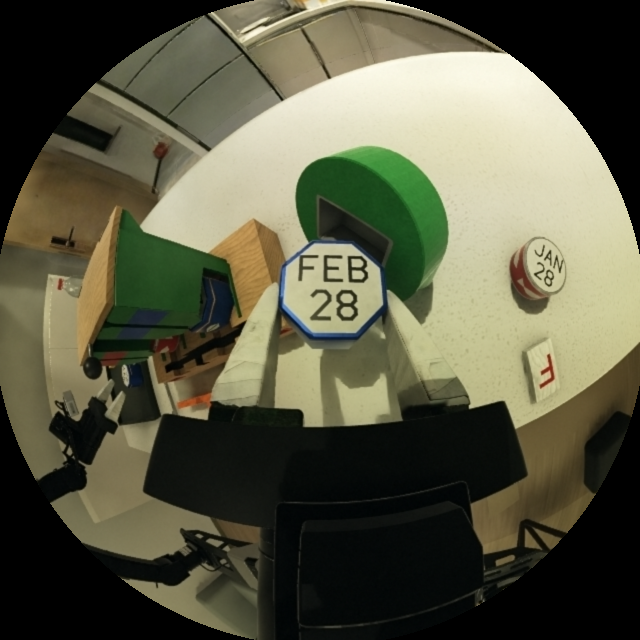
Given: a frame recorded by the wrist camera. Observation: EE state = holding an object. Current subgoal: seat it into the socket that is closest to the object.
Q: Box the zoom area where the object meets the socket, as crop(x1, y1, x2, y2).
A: crop(240, 160, 470, 390)
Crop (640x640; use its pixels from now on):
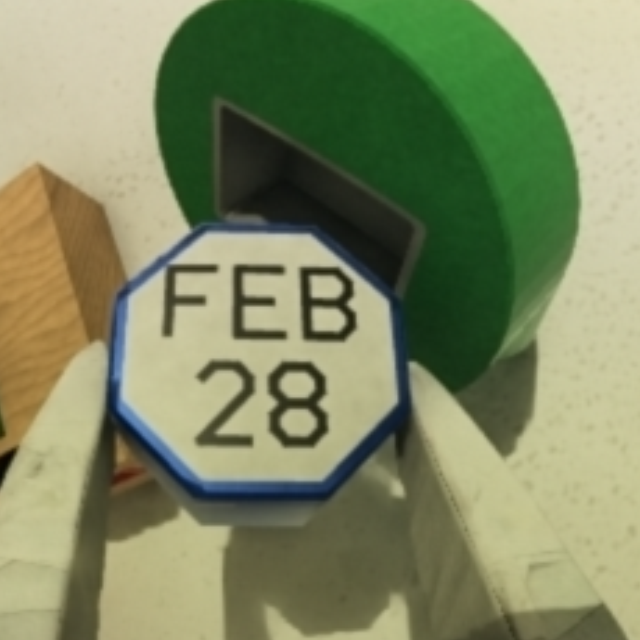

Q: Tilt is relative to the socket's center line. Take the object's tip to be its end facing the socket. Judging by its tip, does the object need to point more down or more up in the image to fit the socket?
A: down

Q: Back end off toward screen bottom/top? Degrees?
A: Toward screen bottom, 3.4°

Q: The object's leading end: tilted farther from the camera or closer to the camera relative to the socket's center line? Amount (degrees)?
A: Closer, 6.3 degrees

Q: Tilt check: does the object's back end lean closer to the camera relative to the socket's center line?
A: No

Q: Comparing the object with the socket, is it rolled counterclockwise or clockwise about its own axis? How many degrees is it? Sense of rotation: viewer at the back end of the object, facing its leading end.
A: Clockwise, 7.4 degrees

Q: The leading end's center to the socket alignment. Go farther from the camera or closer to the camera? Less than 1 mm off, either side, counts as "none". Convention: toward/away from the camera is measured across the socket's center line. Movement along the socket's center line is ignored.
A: Farther

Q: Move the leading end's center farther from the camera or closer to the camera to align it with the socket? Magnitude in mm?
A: Farther, 7 mm

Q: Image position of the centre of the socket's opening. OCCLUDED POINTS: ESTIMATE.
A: (302, 217)

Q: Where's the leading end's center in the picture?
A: (342, 301)

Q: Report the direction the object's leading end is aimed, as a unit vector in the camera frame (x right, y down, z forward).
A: [0.71, -0.68, 0.18]

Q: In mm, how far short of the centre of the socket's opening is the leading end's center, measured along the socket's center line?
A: 10 mm

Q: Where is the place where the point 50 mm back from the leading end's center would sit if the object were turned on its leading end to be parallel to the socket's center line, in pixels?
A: (168, 446)

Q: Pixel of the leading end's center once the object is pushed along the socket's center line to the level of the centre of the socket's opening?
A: (371, 278)
